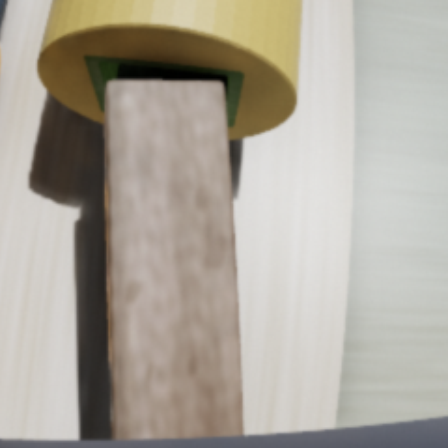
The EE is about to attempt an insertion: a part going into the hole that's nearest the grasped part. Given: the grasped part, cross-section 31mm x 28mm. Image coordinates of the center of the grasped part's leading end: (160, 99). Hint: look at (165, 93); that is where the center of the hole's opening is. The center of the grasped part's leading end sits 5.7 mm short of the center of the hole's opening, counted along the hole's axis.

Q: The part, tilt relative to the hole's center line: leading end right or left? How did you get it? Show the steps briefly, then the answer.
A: Leading end at (160, 99)
50 mm back along its center line: (167, 279)
If it were straight, that would be at (133, 276)
The difference has a component of 34.8 px right
At about 3.86 px/mm, that's 34.8 / 3.86 = 9.0 mm
Its tail end leans asin(9.0 / 50) = 10° that way, so its leading end points left
Answer: Left

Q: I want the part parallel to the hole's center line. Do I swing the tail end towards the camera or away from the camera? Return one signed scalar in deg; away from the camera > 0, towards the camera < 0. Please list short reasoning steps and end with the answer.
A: If it were straight, the part would be seen about 66° from end-on
It's seen about 67° from end-on
Its tail end leans 67 - 66 = 1° away from the camera, so its leading end points towards the camera
Answer: -1

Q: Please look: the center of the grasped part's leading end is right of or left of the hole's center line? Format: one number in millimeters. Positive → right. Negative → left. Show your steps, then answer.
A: Leading end at (160, 99), hole at (165, 93)
Gap along the axis ≈ 5.7 mm
Pushed straight in, it lands at (163, 81)
Its miss has a component of 4.0 px left
Scale that way ≈ 3.47 px/mm
Offset = 4.0 / 3.47 = 1.2 mm
Answer: -1.2

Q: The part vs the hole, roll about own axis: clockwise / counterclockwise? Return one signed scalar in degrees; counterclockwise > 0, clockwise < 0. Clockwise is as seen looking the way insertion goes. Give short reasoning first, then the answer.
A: Across its leading end, its midline runs from (104, 99) to (215, 100)
Matched to the hole, that would run from (105, 102) to (215, 97)
So it's rolled about 8° clockwise
Answer: -8

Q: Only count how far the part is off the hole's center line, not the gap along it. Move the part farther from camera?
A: Yes

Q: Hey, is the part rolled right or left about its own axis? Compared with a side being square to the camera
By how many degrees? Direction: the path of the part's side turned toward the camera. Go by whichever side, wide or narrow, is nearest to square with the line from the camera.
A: 7 deg right

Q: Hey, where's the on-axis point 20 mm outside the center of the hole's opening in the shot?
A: (155, 157)

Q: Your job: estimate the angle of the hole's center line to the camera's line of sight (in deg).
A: 66

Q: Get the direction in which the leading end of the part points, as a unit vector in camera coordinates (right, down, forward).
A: [-0.03, -0.98, 0.19]

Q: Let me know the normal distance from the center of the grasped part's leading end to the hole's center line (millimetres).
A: 8.2
